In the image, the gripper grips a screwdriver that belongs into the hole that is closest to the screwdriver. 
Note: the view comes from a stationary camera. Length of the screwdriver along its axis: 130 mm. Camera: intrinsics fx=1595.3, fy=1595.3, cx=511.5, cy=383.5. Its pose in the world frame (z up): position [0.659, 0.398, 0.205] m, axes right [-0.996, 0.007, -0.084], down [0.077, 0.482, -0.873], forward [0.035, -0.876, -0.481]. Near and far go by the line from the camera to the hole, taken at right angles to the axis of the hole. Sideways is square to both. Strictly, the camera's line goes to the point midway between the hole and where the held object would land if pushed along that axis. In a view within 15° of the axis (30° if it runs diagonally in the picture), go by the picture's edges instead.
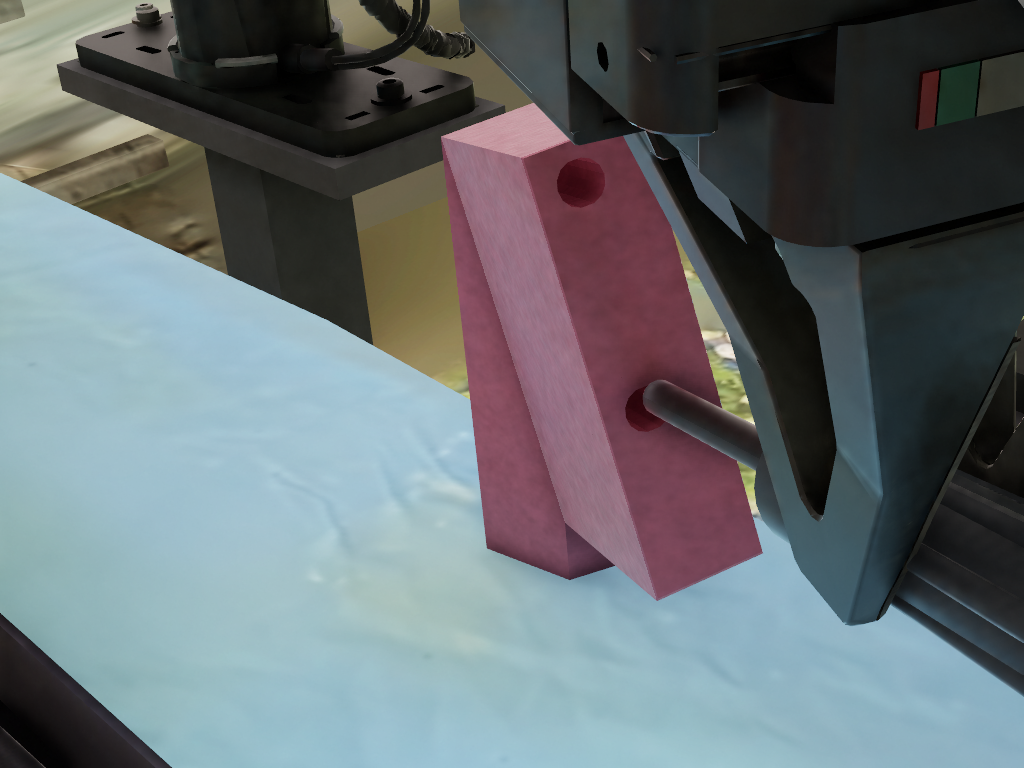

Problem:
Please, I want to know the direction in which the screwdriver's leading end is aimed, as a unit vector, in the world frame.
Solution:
[0.34, -0.91, -0.22]
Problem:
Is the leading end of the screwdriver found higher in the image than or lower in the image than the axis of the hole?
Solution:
higher
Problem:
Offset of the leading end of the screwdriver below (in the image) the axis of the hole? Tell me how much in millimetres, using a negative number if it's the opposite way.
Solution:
-3
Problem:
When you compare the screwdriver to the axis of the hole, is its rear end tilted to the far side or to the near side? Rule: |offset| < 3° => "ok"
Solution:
ok
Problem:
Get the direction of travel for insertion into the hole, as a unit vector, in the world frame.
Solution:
[0.33, -0.92, -0.23]
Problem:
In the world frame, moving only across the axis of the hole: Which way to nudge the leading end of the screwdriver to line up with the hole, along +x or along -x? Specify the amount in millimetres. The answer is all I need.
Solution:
1 mm +x
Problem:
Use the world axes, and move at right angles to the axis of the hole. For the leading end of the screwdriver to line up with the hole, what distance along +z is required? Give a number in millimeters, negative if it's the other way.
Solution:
-3
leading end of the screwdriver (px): (655, 395)
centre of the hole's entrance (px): (648, 408)
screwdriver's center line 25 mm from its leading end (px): (719, 430)
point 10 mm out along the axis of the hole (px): (670, 421)
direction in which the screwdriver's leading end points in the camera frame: [-0.33, -0.22, 0.92]
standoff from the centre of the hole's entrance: 2 mm
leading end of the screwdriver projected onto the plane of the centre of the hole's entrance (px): (651, 392)
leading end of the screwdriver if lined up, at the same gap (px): (652, 411)
